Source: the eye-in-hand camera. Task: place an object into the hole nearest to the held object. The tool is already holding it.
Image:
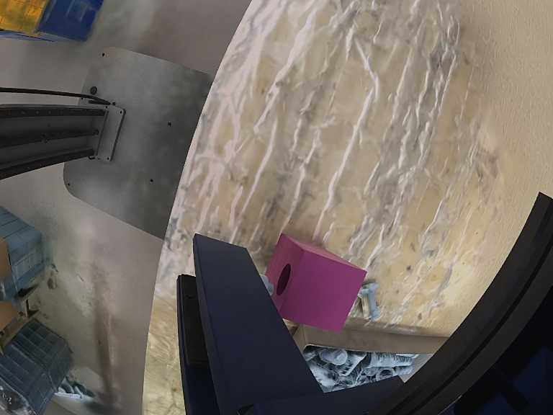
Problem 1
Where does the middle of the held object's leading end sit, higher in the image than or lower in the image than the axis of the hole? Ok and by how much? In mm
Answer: lower, 8 mm
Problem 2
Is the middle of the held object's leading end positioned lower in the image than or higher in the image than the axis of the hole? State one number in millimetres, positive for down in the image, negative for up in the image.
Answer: 8
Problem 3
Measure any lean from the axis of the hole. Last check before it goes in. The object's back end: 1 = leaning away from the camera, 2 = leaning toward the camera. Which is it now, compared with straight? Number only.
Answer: 2
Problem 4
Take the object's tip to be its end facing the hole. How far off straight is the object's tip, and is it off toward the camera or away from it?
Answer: 8°, away from the camera
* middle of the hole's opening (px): (283, 279)
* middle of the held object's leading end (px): (270, 291)
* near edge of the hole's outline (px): (288, 280)
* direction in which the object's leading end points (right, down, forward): [0.88, 0.38, 0.28]
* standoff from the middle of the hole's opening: 4 mm
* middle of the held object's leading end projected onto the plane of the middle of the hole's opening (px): (277, 294)
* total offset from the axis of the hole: 8 mm
